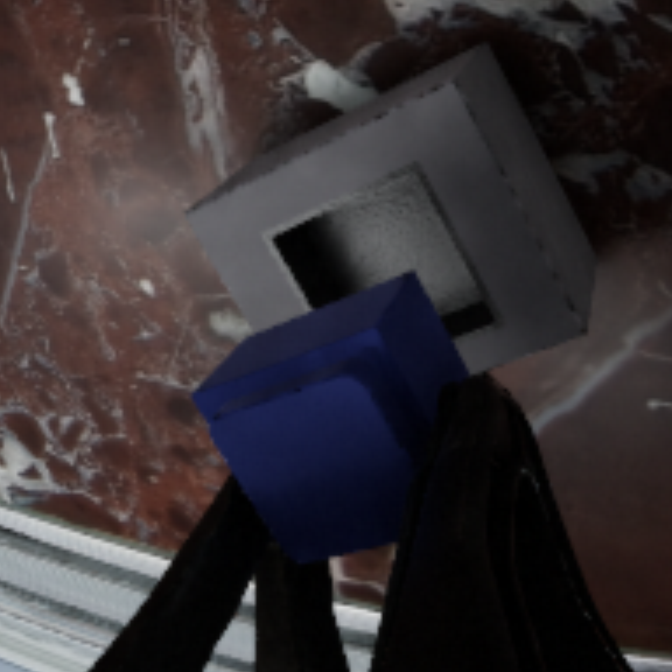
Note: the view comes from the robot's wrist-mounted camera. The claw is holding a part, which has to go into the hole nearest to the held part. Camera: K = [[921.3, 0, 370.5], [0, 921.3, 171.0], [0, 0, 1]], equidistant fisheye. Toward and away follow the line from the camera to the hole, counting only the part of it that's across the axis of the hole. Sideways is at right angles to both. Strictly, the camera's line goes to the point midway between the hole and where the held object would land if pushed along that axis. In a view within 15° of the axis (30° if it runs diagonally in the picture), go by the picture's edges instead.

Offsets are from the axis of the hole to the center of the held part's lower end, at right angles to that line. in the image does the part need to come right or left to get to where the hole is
left
